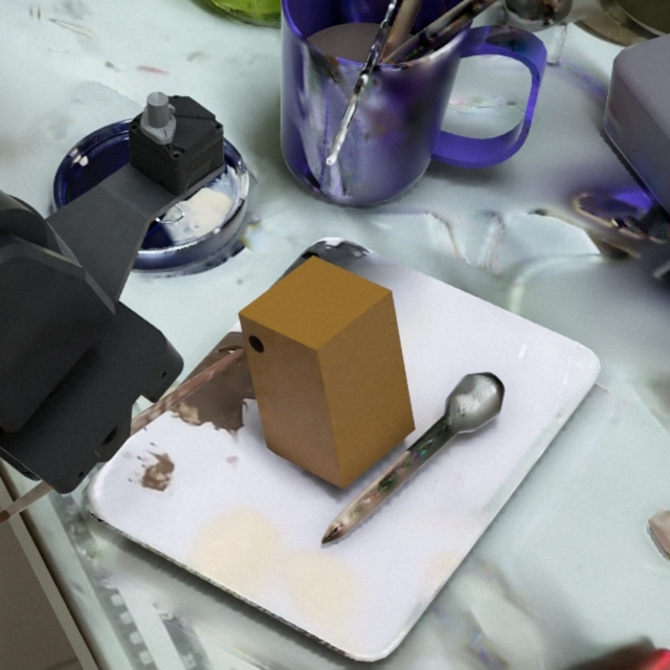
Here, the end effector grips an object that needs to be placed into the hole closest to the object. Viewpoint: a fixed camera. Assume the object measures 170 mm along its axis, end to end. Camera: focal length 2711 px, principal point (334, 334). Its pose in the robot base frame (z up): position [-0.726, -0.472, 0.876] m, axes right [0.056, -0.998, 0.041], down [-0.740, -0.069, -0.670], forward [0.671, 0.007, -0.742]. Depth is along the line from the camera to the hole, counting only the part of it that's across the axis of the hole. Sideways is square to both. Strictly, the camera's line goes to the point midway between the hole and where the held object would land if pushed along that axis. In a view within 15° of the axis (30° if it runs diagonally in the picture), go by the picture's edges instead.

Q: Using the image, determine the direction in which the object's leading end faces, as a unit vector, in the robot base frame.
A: [0.77, -0.63, -0.07]
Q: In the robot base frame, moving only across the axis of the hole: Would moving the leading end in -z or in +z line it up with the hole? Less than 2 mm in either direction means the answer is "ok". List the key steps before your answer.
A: Move down in the image ≈ 1.3 mm, along [-0.54, -0.66, -0.52]
Move away from the camera ≈ -4.9 mm, along [0.33, 0.40, -0.86]
z: 1.3 × -0.52 + -4.9 × -0.86 = 3.5 mm
=> +z
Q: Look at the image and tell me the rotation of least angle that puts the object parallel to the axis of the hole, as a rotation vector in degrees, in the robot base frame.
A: [-3, -3, 0]
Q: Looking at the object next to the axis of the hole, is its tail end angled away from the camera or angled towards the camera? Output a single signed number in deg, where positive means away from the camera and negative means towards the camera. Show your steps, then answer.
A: If it were straight, the object would be seen about 61° from end-on
It's seen about 57° from end-on
Its tail end leans 61 - 57 = 4° towards the camera, so its leading end points away from the camera
=> -4
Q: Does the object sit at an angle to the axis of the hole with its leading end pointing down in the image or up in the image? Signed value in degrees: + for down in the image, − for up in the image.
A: 2
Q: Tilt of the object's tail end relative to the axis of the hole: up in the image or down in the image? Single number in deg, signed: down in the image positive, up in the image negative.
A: -2
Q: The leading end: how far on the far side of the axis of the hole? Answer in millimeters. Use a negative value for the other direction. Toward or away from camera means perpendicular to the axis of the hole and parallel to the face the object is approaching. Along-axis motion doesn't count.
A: 4.9
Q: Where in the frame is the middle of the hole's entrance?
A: (256, 344)
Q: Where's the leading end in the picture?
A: (243, 350)
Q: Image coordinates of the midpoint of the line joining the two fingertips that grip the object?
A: (109, 441)
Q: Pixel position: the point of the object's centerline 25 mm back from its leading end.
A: (199, 380)
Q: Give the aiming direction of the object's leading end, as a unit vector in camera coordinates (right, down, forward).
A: [0.67, -0.48, 0.57]
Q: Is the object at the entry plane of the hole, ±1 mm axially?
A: No
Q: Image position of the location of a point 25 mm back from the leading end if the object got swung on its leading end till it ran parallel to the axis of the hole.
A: (199, 383)
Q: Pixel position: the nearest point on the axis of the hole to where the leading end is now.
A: (249, 349)
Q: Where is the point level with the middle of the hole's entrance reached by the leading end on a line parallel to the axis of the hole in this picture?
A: (249, 345)
